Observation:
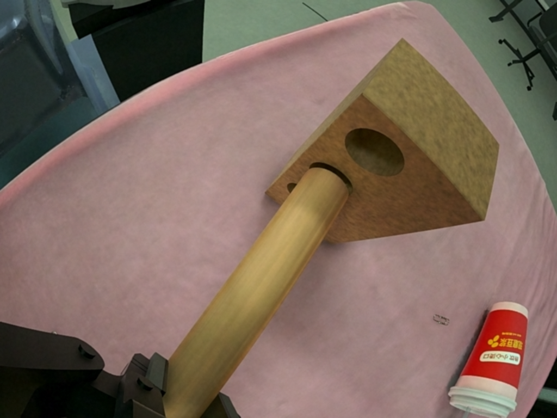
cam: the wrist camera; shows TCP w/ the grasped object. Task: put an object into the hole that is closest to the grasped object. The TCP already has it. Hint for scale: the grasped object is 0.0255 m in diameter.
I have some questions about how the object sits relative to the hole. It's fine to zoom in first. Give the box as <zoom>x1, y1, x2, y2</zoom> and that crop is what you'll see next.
<zoom>150, 60, 400, 310</zoom>
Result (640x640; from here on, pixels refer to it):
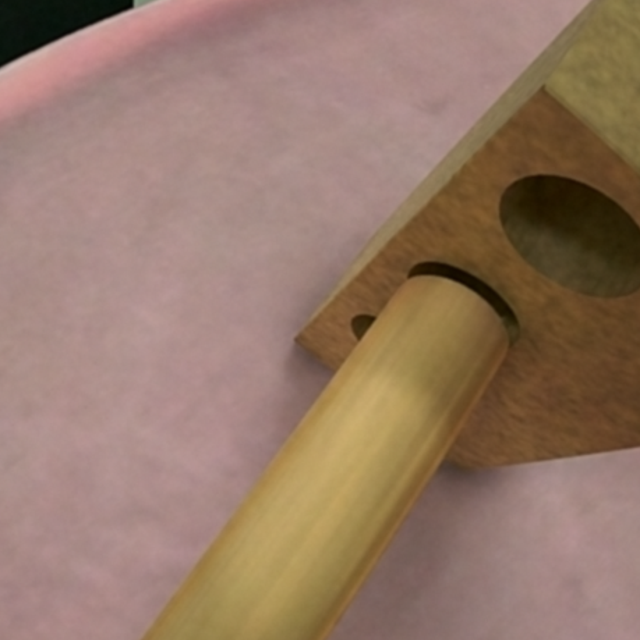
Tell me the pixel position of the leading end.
(454, 318)
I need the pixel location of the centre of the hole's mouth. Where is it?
(462, 307)
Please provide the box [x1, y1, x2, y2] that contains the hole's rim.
[407, 261, 520, 349]
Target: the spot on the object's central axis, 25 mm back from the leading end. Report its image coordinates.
(391, 412)
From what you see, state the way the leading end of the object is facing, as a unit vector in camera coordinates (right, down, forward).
[0.55, -0.74, 0.38]
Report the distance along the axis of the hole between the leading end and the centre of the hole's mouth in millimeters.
3.2 mm
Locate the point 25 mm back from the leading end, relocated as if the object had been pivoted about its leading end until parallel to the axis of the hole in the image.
(389, 416)
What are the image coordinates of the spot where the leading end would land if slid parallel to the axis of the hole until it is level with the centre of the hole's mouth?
(462, 306)
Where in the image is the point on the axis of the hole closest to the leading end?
(455, 318)
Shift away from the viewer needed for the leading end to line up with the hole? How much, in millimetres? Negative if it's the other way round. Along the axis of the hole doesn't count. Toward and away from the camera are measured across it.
0.0
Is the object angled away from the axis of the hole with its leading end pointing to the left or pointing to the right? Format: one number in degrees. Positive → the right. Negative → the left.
0
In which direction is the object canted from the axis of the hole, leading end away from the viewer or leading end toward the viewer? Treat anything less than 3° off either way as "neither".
away
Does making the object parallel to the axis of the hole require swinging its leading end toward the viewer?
yes
